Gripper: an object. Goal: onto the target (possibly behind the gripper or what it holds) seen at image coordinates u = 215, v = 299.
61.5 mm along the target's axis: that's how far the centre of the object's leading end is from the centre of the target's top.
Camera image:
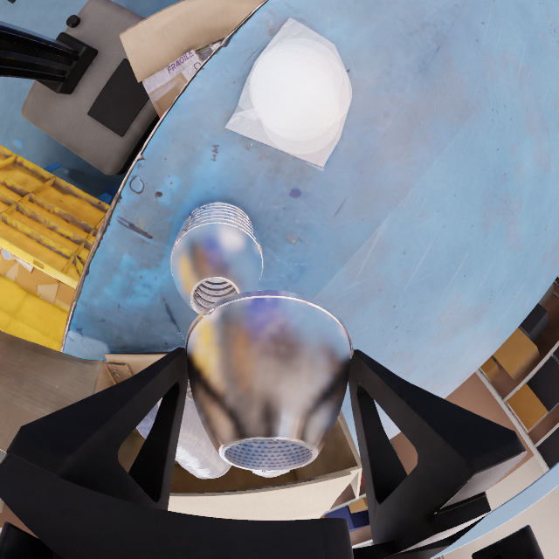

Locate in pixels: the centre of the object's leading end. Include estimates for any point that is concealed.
(268, 358)
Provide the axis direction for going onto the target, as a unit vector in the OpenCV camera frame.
[-0.18, -0.51, 0.84]
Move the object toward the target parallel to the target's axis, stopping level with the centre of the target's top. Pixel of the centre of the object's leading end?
(253, 282)
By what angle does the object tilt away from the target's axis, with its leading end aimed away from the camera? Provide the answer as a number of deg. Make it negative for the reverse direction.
-1
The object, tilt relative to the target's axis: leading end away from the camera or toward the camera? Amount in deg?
1 degree toward
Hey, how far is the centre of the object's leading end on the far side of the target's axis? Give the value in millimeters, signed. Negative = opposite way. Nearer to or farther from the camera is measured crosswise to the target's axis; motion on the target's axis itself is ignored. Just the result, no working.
-10
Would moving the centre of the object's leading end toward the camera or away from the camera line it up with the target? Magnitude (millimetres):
10 mm away
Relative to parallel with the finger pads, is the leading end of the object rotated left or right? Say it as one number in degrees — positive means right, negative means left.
0
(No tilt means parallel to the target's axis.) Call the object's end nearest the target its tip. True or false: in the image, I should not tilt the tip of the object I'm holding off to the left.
False
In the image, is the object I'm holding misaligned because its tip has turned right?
Yes
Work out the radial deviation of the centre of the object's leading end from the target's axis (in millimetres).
26
